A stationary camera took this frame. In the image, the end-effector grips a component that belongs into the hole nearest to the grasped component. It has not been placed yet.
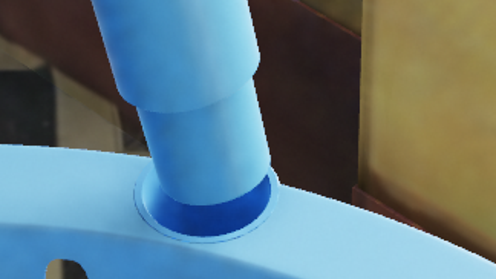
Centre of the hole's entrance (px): (206, 190)
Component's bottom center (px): (215, 172)
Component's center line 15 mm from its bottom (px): (193, 90)
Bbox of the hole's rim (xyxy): [143, 146, 269, 235]
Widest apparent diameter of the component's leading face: 113 px
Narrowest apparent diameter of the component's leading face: 63 px
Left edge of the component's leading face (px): (160, 183)
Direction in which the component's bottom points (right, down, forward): [0.17, 0.77, 0.61]
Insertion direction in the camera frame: [-0.02, 0.68, 0.73]
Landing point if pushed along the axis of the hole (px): (216, 197)

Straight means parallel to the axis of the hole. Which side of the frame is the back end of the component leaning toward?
Left

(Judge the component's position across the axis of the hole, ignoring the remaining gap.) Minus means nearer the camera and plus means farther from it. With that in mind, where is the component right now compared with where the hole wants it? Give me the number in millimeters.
-2 mm

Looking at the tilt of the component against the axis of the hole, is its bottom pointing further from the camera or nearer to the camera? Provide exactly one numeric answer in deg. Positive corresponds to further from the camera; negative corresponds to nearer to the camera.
-10

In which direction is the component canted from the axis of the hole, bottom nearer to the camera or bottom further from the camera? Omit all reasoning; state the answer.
Nearer
